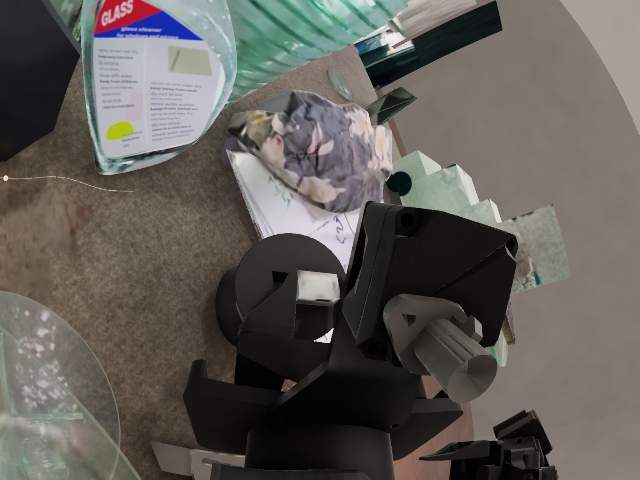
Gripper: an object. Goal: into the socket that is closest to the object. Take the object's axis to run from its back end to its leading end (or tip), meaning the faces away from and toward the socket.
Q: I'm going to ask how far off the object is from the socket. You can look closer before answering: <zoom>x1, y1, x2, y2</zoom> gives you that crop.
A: <zoom>250, 230, 390, 370</zoom>
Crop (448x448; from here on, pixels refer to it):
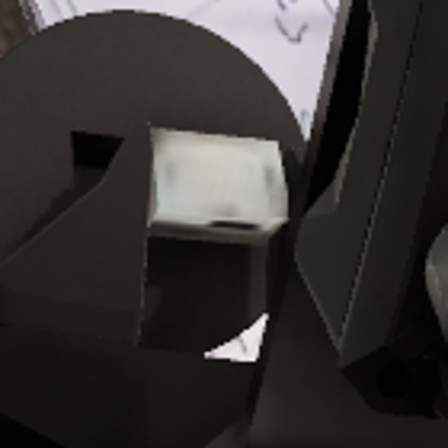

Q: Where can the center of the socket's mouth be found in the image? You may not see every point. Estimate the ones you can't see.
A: [137, 178]

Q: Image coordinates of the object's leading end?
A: [202, 203]

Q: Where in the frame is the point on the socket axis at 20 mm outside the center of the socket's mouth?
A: [152, 149]

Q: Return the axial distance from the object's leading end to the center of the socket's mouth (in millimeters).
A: 7.3

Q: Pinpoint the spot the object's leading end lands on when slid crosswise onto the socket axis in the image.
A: [142, 168]

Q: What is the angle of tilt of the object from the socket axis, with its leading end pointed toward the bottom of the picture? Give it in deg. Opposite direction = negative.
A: 5

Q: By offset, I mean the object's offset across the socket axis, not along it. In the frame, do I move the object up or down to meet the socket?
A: up
